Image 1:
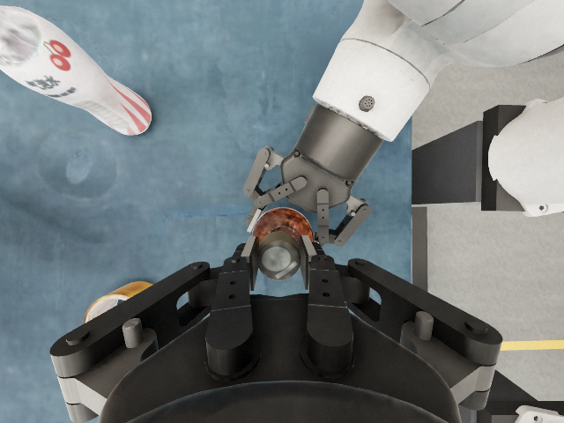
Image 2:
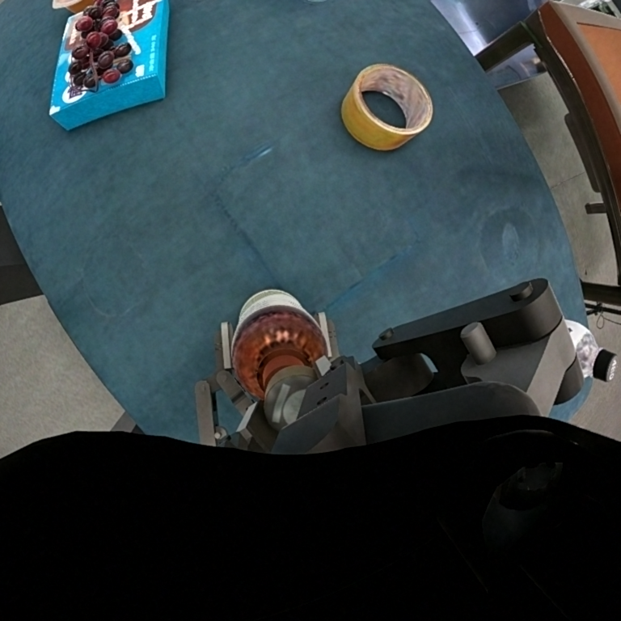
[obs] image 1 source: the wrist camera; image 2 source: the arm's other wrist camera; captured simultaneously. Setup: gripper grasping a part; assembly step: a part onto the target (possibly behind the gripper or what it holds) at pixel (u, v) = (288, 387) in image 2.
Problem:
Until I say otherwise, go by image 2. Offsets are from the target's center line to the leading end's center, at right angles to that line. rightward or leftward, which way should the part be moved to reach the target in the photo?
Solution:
leftward
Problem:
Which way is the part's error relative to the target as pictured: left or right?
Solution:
Right
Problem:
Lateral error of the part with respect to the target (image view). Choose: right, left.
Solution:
Right
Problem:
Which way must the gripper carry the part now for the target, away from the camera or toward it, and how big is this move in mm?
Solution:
Away from the camera, 1 mm.
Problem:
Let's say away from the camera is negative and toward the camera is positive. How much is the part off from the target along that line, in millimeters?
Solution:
+1 mm
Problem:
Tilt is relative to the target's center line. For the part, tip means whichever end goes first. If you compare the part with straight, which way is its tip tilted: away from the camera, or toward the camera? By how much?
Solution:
Away from the camera, 10.3 degrees
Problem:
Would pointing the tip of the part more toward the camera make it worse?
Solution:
No
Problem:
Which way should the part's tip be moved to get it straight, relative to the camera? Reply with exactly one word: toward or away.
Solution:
toward
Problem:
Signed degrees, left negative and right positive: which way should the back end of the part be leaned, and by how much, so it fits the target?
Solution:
+4.4°
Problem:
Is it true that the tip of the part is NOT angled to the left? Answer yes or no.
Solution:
yes
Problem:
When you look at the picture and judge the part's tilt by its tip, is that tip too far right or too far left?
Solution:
The tip is too far right.
